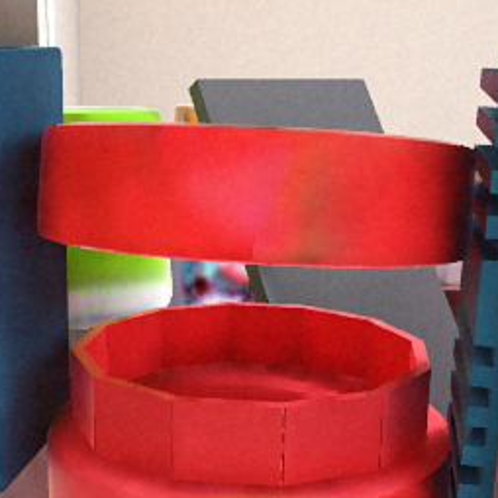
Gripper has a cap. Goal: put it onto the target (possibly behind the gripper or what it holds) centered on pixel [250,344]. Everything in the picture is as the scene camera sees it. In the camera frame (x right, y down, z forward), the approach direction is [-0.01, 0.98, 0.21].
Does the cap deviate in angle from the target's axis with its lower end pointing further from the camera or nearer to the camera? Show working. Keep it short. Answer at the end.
If it were straight, the cap would be seen about 80° from end-on
It's seen about 86° from end-on
Its tail end leans 86 - 80 = 6° further from the camera, so its lower end points nearer to the camera
=> Nearer
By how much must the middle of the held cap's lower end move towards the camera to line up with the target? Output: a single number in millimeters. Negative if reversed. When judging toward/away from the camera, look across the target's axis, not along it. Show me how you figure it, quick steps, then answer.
Lower end at [250, 245], target at [250, 344]
Gap along the axis ≈ 12.0 mm
Pushed straight on, it lands at [249, 348]
Its miss has a component of 4.2 px nearer to the camera
Scale that way ≈ 2.49 px/mm
Offset = 4.2 / 2.49 = 1.7 mm
=> -1.7
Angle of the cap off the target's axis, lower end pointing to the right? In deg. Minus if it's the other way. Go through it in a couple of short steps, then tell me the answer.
Lower end at [250, 245]
10 mm back along its center line: [256, 156]
If it were straight, that would be at [252, 156]
The difference has a component of 3.5 px to the right
At about 9.07 px/mm, that's 3.5 / 9.07 = 0.4 mm
Its tail end leans asin(0.4 / 10) = 2° that way, so its lower end points to the left
=> -2
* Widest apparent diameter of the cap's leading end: 435 px
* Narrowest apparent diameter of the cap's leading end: 33 px
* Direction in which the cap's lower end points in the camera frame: [-0.05, 0.99, 0.11]
